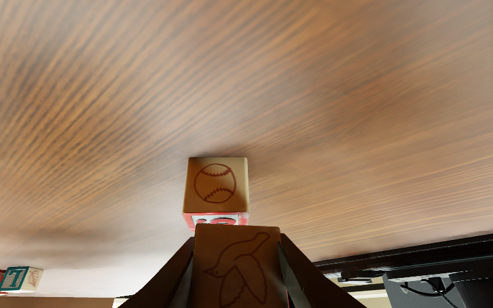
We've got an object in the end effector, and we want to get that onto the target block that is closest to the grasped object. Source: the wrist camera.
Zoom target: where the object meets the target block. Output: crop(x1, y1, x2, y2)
crop(170, 118, 360, 308)
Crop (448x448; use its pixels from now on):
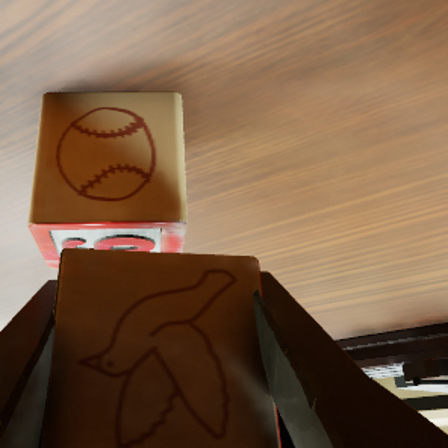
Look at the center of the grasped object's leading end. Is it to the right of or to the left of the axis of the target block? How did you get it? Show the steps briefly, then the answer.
Leading end at [150, 284], target block at [111, 248]
Gap along the axis ≈ 11.4 mm
Pushed straight on, it lands at [150, 220]
Its miss has a component of 38.1 px to the right
Scale that way ≈ 5.14 px/mm
Offset = 38.1 / 5.14 = 7.4 mm
So: Right
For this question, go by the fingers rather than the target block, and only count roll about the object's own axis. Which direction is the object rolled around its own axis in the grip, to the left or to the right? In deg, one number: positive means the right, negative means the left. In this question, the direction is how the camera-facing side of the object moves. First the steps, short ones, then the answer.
Across its leading end, its midline runs from [60, 281] to [236, 287]
Square in the fingers, that would run from [61, 286] to [238, 282]
So it's rolled about 8° to the right
So: 8
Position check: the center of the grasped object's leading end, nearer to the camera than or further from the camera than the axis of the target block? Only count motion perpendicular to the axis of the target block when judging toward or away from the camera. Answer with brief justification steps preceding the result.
Leading end at [150, 284], target block at [111, 248]
Gap along the axis ≈ 11.4 mm
Pushed straight on, it lands at [150, 220]
Its miss has a component of 27.2 px nearer to the camera
Scale that way ≈ 1.7 px/mm
Offset = 27.2 / 1.7 = 16.0 mm
So: Nearer
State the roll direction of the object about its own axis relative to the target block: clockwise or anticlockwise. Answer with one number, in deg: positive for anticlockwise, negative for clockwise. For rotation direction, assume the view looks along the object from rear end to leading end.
-7
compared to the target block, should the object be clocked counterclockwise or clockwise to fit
counterclockwise
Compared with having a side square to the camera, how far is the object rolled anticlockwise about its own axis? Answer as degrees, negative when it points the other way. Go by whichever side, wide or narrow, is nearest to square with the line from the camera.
-7
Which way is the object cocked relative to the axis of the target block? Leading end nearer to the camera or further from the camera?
Further
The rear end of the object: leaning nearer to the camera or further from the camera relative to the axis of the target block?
Nearer
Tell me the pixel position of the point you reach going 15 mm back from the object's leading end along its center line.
[149, 379]
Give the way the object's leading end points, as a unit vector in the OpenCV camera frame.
[-0.03, -0.76, 0.65]
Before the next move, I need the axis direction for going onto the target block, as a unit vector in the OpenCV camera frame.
[-0.04, -0.83, 0.55]
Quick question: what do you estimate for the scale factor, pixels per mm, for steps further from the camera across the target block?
1.5
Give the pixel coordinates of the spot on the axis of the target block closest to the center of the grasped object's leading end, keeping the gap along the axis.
[109, 306]
